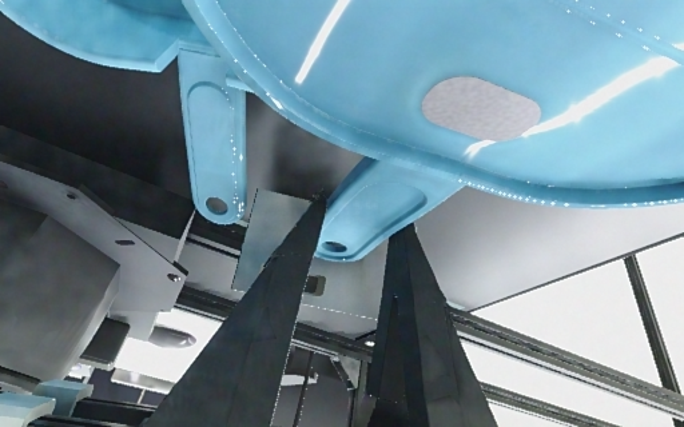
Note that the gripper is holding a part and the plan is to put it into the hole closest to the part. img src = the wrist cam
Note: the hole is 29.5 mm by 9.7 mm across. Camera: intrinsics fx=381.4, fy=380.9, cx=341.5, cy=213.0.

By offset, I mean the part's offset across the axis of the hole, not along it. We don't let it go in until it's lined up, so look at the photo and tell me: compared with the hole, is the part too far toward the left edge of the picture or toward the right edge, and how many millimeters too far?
Toward the right edge, 14 mm

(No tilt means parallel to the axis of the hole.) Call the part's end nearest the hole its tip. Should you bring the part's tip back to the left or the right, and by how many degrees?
The right, 12°

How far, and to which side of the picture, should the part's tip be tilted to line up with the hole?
12° to the right

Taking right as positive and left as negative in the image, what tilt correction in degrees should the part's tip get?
12°

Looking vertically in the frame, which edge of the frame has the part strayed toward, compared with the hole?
The top edge

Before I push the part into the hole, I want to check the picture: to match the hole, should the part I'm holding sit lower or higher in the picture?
lower

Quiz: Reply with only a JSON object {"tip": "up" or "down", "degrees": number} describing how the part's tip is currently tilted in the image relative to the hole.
{"tip": "down", "degrees": 12}

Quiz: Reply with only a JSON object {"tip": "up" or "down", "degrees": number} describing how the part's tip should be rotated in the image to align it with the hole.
{"tip": "up", "degrees": 12}
